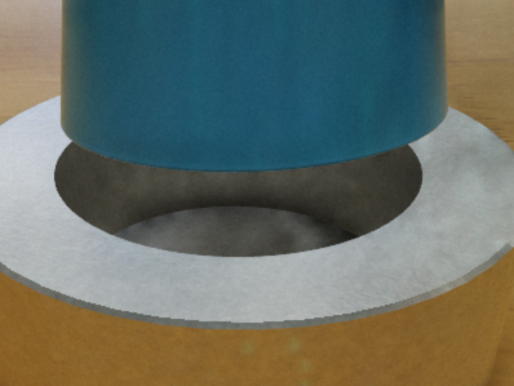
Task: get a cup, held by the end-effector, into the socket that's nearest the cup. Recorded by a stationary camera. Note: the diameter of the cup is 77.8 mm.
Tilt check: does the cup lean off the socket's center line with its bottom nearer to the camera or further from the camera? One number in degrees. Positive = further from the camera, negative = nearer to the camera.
-6
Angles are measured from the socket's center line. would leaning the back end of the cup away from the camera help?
no
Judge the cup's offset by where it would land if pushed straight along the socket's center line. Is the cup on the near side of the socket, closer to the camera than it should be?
Yes
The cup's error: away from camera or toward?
Toward the camera.
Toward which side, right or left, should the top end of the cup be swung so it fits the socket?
right
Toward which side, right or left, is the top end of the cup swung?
left
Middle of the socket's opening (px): (235, 162)
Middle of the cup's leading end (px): (250, 107)
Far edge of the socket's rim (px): (238, 94)
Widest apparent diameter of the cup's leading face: 386 px
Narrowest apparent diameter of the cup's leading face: 111 px
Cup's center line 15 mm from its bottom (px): (249, 30)
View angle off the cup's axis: 74°
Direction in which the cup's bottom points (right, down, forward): [0.06, 0.84, 0.53]
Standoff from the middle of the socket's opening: 14 mm
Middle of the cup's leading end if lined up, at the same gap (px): (237, 98)
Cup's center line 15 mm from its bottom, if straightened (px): (252, 32)
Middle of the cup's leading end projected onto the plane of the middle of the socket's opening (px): (248, 172)
